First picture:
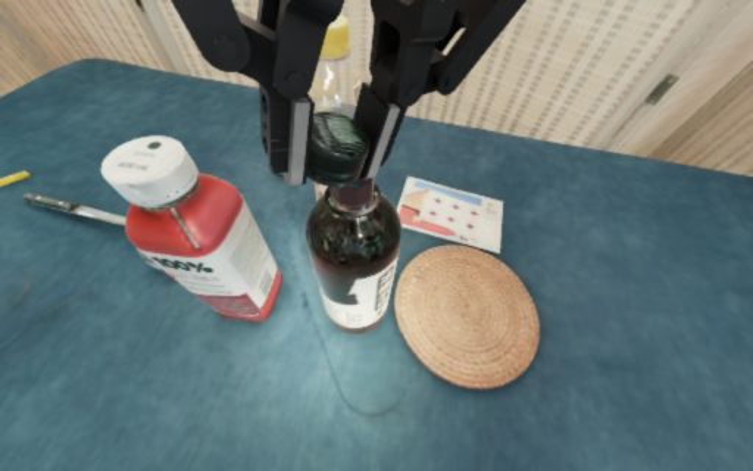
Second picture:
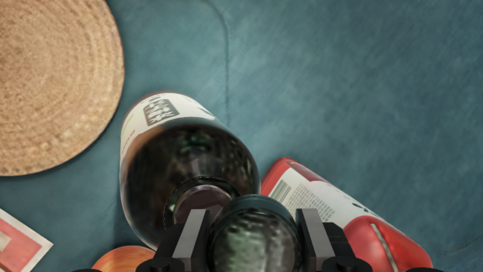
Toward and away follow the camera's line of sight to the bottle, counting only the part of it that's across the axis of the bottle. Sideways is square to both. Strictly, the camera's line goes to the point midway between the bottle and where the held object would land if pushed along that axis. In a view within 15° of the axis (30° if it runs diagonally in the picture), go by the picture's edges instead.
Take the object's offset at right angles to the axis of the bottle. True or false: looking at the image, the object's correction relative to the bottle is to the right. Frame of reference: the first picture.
True
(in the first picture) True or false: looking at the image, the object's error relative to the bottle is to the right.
False
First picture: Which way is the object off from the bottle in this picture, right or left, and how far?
Left, 10.6 mm
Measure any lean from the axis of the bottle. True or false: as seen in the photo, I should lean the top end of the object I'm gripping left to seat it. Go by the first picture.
True
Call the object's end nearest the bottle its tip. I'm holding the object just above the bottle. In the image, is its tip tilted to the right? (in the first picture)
No
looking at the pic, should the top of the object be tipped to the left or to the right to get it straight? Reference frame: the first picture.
left
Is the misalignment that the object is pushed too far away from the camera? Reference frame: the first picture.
No
